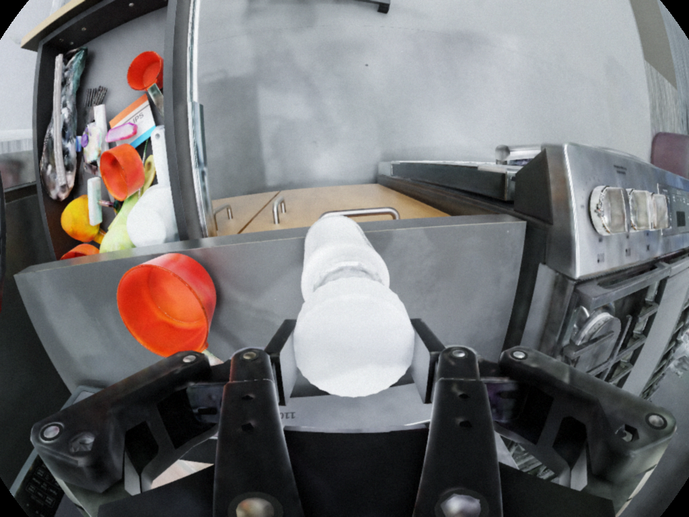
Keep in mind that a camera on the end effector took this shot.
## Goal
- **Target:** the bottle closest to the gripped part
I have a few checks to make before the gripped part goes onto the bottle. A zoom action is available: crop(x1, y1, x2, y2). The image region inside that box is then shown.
crop(250, 260, 430, 440)
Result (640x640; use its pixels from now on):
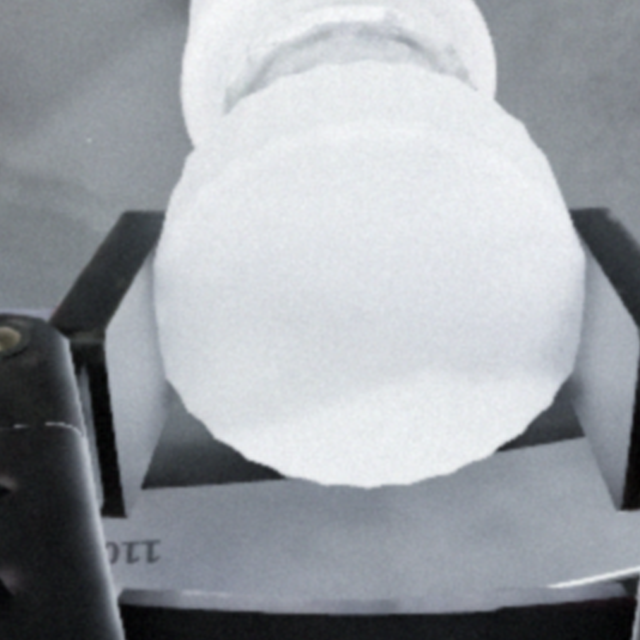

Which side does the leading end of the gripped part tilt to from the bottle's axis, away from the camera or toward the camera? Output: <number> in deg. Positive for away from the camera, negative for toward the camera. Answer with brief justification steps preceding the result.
If it were straight, the gripped part would be seen about 35° from end-on
It's seen about 29° from end-on
Its back end leans 35 - 29 = 6° toward the camera, so its leading end points away from the camera
Answer: 6

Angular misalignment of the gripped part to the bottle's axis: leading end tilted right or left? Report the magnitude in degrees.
right, 5 deg

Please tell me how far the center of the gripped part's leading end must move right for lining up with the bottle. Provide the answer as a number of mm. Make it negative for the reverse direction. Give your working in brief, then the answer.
Leading end at [366, 247], bottle at [352, 133]
Gap along the axis ≈ 28.0 mm
Pushed straight on, it lands at [341, 144]
Its miss has a component of 13.3 px left
Scale that way ≈ 6.56 px/mm
Offset = 13.3 / 6.56 = 2.0 mm
Answer: 2.0

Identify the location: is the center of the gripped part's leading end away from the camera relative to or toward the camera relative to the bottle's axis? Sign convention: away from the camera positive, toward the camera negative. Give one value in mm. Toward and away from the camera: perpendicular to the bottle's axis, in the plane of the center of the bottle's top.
1.6

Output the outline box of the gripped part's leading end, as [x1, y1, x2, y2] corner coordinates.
[168, 59, 562, 403]

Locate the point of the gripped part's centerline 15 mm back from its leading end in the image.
[369, 309]

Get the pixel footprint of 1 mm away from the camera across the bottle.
5.7

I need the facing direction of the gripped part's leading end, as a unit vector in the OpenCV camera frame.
[0.00, -0.25, 0.97]

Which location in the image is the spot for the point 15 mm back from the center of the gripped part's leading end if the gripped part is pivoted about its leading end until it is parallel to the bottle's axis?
[383, 319]
